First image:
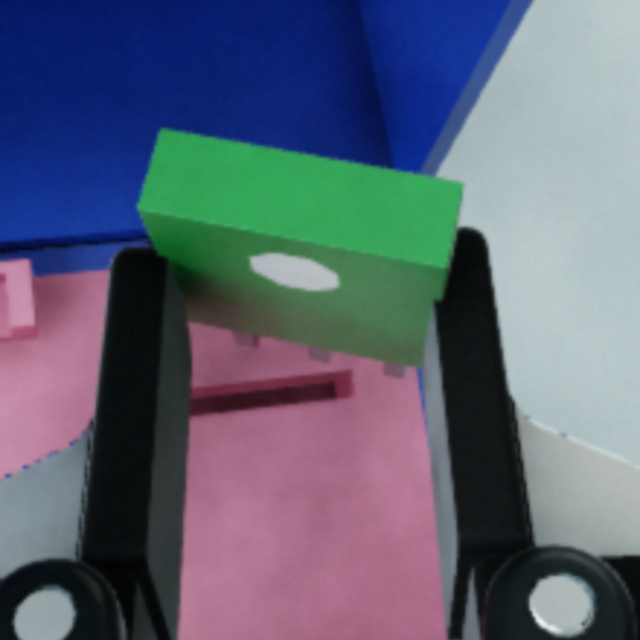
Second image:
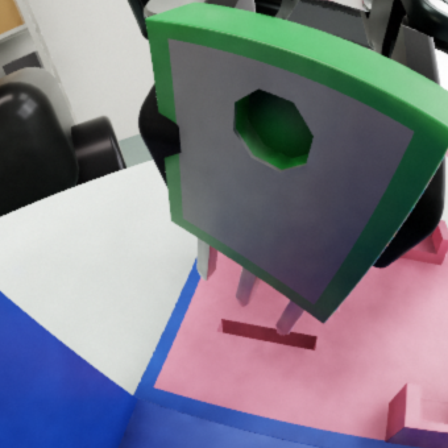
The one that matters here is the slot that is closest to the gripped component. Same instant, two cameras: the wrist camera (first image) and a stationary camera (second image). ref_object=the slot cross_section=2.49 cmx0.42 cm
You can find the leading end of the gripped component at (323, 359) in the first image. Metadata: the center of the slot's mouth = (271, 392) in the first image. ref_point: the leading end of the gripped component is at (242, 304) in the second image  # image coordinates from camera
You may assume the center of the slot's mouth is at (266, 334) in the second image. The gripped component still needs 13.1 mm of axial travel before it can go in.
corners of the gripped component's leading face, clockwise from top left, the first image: (247, 337), (403, 369), (400, 382), (244, 350)
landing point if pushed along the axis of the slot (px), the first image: (306, 373)
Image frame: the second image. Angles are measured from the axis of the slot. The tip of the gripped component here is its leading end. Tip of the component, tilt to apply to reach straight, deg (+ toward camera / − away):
12.0°
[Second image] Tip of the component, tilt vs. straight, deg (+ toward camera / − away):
-12.0°
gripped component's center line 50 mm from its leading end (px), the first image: (301, 212)
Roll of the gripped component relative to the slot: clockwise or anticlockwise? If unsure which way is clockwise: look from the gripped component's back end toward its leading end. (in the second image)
clockwise
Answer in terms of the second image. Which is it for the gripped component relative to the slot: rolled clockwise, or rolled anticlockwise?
clockwise
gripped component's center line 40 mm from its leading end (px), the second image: (282, 151)
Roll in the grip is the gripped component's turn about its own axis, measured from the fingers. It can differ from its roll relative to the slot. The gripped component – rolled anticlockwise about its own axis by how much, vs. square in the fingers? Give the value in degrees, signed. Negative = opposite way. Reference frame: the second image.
-14.5
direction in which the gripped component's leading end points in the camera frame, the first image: [0.08, 0.35, 0.93]
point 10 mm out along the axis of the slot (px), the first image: (282, 383)
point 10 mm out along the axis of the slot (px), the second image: (268, 309)
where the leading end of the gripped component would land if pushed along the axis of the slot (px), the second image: (243, 337)
